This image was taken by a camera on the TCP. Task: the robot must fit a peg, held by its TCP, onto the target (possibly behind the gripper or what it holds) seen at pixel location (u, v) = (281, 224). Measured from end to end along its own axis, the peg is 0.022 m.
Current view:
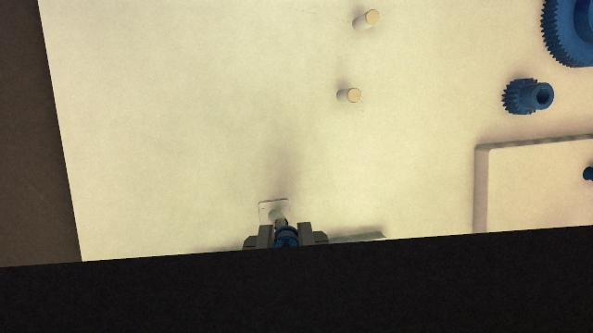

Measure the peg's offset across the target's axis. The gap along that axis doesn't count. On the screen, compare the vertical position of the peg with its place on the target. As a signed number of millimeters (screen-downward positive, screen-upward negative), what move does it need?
-6.2 mm
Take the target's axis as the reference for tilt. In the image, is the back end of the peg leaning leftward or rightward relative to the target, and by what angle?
Leftward, 13°
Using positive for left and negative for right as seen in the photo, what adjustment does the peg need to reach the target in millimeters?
+2.3 mm
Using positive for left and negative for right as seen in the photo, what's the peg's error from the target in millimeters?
-2.3 mm
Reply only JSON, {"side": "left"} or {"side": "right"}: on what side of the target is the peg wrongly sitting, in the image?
{"side": "right"}
